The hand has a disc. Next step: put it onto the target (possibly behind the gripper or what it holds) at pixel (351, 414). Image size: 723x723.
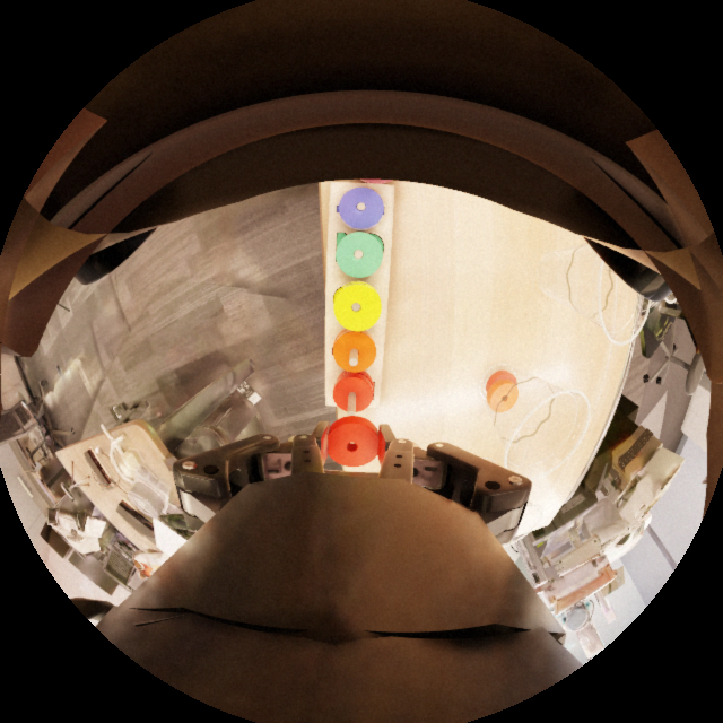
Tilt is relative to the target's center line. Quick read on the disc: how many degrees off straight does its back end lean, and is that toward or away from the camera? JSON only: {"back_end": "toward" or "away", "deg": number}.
{"back_end": "toward", "deg": 4}
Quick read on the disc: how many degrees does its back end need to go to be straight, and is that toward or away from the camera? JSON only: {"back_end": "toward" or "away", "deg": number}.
{"back_end": "away", "deg": 4}
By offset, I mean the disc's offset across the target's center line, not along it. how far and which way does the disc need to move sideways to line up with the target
2.2 mm left
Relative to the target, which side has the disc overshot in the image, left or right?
Right
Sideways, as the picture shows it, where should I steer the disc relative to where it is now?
Further left
